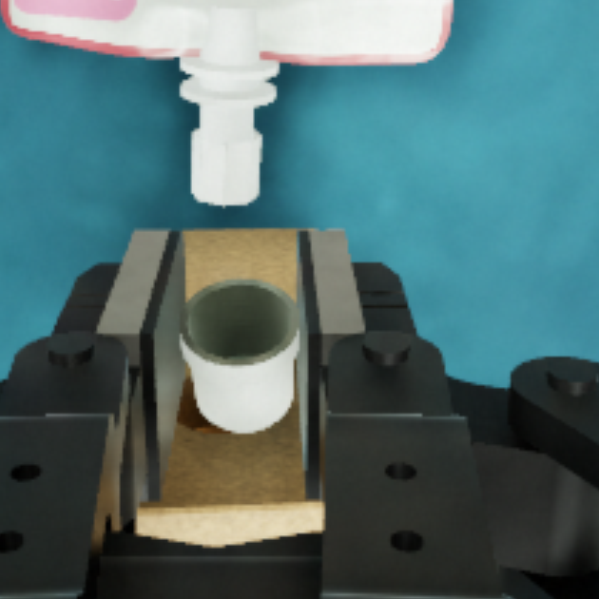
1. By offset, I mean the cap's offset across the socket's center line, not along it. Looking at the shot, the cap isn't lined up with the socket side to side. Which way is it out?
Right
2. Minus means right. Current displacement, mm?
-3.8 mm
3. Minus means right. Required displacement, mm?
3.8 mm
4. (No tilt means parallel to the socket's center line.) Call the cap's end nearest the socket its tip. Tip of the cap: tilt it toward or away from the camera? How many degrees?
Toward, 17.1°
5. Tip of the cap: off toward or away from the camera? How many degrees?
Away, 17.1°
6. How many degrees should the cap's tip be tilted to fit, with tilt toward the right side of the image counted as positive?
-3.8°
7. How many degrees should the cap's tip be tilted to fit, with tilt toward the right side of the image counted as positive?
-3.8°
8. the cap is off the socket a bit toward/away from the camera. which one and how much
toward, 2.6 mm
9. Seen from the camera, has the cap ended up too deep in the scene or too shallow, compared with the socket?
Too shallow
